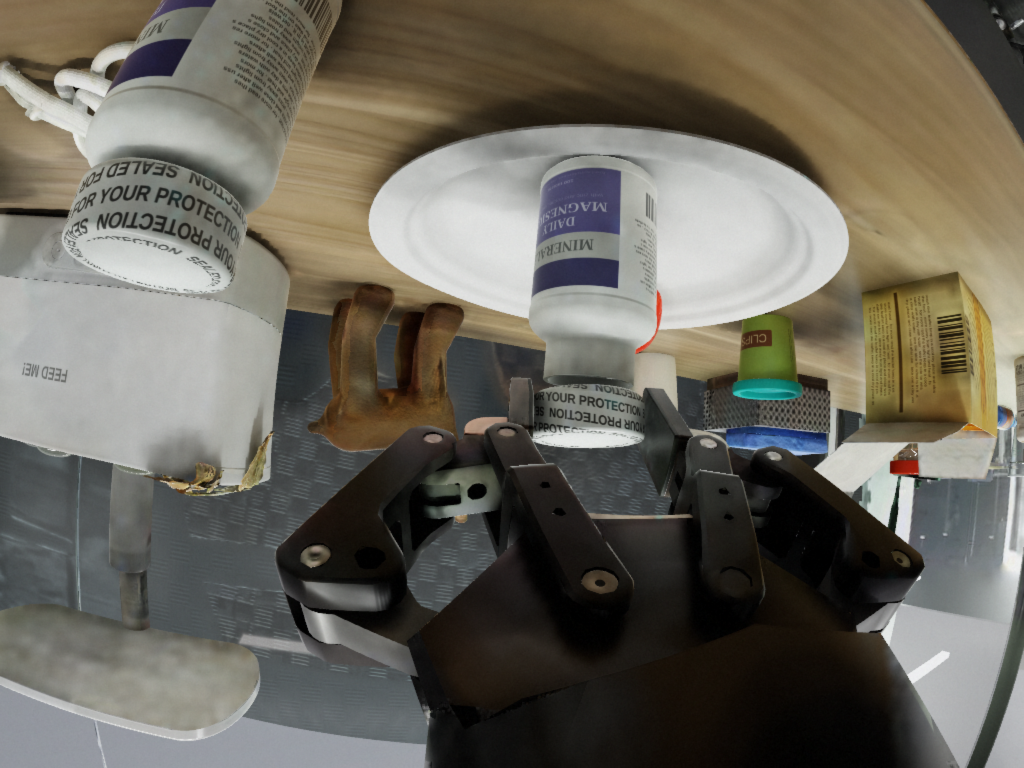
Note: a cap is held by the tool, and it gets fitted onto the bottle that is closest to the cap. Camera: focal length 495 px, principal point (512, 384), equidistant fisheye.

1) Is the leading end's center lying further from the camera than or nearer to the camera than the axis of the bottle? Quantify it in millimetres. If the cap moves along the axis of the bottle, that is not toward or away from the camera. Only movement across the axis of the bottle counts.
Can't tell exactly from this view: probably between 10 mm nearer and 0 mm. I'd look again from closer, or from another side.
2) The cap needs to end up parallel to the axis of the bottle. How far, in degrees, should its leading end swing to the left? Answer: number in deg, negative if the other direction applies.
-4
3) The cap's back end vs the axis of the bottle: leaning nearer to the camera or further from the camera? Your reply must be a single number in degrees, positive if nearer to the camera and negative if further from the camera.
6
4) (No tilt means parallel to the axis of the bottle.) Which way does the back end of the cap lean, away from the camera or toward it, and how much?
Toward the camera, 6 degrees.
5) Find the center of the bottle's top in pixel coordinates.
(588, 383)
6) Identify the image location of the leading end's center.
(587, 397)
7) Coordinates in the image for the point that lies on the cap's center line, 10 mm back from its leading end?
(586, 425)
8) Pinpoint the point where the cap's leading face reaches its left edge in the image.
(531, 396)
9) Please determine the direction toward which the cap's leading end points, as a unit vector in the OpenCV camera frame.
[0.04, -0.97, 0.25]
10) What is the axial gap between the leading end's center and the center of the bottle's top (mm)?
5
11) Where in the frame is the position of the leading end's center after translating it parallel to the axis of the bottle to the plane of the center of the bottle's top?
(588, 382)
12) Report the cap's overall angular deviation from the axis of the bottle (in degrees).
7
